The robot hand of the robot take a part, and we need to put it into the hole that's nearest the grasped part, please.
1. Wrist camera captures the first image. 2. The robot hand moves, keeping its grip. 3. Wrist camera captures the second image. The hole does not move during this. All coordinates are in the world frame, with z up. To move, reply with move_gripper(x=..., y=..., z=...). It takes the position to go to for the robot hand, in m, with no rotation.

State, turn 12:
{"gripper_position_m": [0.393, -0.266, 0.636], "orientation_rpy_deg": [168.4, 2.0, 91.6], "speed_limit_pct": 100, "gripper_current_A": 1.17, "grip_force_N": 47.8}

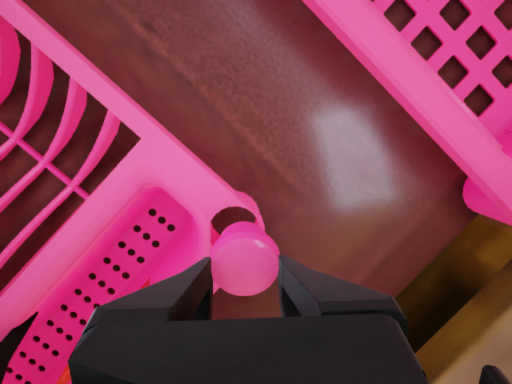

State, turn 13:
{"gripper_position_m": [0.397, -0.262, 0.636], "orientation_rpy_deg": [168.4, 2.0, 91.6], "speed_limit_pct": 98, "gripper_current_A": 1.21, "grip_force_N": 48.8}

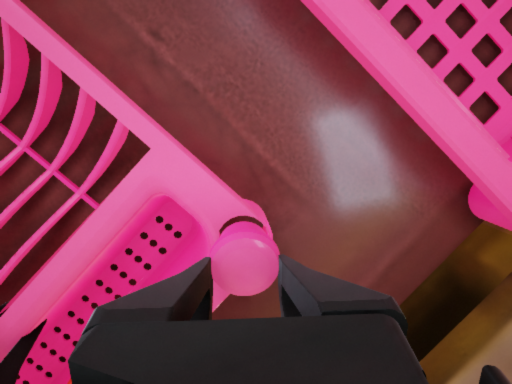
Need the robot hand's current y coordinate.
-0.262 m

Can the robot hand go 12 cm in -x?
move_gripper(x=0.277, y=-0.262, z=0.636)

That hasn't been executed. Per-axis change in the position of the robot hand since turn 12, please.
[0.004, 0.004, 0.000]
